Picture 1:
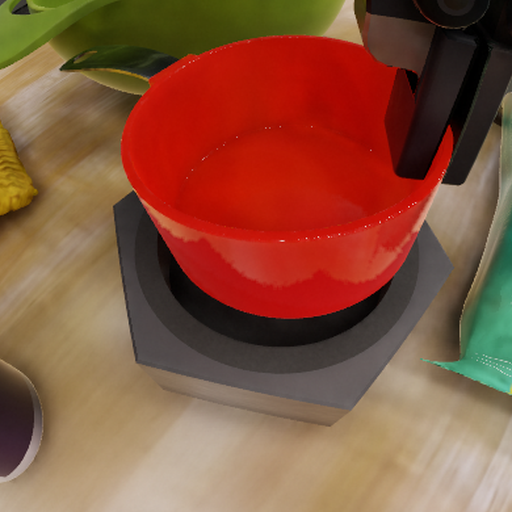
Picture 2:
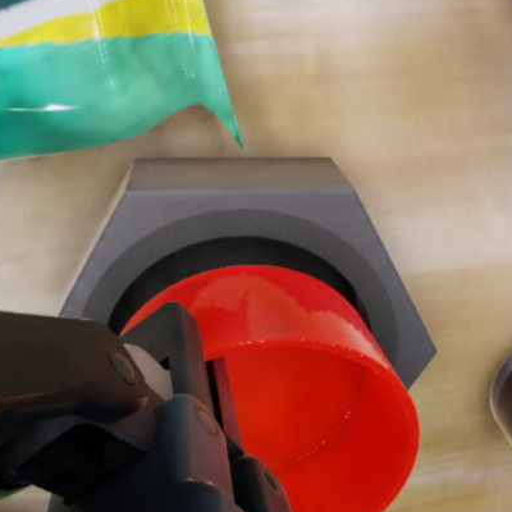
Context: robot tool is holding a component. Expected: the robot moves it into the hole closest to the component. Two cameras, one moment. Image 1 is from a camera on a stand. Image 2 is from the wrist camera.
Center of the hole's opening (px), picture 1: [278, 229]
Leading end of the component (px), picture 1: [290, 205]
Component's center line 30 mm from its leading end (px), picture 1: [285, 122]
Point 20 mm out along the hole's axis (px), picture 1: [281, 186]
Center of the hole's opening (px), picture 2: [239, 363]
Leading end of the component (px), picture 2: [241, 380]
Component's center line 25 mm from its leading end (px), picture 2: [256, 443]
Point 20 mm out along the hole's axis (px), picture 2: [244, 403]
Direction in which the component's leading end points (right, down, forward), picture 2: [-0.17, -0.37, 0.91]
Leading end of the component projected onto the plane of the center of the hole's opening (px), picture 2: [237, 352]
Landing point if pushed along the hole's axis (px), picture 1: [287, 234]
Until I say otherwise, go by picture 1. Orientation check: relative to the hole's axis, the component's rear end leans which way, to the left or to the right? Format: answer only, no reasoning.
Left
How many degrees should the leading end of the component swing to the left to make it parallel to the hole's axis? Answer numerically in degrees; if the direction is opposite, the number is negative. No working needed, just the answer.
5
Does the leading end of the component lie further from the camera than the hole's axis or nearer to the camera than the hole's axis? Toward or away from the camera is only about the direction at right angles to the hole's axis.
Nearer
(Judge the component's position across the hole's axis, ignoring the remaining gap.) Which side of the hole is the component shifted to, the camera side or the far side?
The camera side, 1.6 mm.
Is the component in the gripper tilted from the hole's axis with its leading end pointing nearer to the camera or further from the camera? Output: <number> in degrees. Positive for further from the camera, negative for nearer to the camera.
1
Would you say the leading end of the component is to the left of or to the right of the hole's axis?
Right
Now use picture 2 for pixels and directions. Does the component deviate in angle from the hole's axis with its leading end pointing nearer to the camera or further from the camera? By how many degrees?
Nearer, 4°
